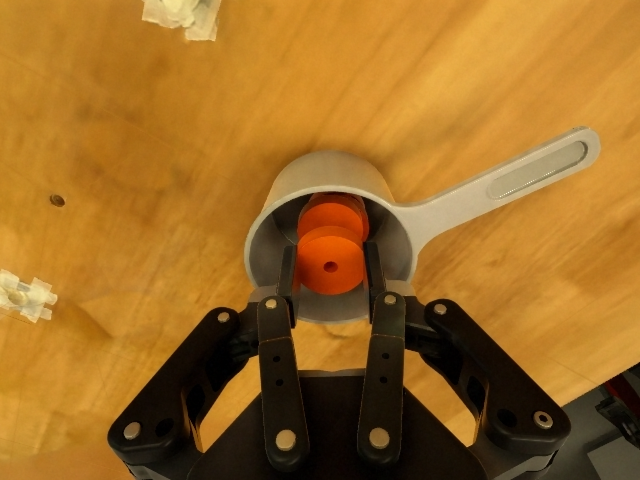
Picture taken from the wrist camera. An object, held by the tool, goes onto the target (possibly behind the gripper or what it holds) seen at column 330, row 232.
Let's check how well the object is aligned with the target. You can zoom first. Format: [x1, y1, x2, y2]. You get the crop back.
[270, 160, 400, 290]
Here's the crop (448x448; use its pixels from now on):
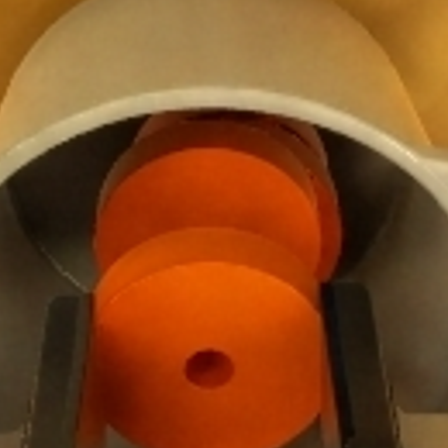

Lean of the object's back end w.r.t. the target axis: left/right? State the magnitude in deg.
0.1° right

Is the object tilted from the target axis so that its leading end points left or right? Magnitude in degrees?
0.1° left

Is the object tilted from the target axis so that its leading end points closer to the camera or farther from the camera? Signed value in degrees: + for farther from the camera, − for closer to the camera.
+0.4

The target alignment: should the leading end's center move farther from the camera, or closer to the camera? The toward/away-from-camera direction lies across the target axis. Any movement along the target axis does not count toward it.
closer

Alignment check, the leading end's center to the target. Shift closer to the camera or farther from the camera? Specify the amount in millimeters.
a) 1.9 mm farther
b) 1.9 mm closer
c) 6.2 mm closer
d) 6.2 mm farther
b

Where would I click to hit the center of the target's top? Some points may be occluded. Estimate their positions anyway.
(207, 248)

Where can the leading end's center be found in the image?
(208, 328)

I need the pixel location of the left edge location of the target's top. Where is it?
(93, 251)

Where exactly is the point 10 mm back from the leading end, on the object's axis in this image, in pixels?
(209, 369)

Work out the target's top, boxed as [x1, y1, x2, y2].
[93, 150, 320, 338]

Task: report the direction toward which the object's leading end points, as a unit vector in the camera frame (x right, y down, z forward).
[0.01, -0.56, 0.83]

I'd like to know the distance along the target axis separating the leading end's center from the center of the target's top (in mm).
19.1

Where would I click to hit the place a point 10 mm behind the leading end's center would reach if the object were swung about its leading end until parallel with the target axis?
(209, 370)

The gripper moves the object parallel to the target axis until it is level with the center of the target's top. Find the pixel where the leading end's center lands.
(206, 258)

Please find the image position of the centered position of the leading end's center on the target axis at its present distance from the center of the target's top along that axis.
(209, 318)

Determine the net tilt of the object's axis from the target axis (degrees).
0.5
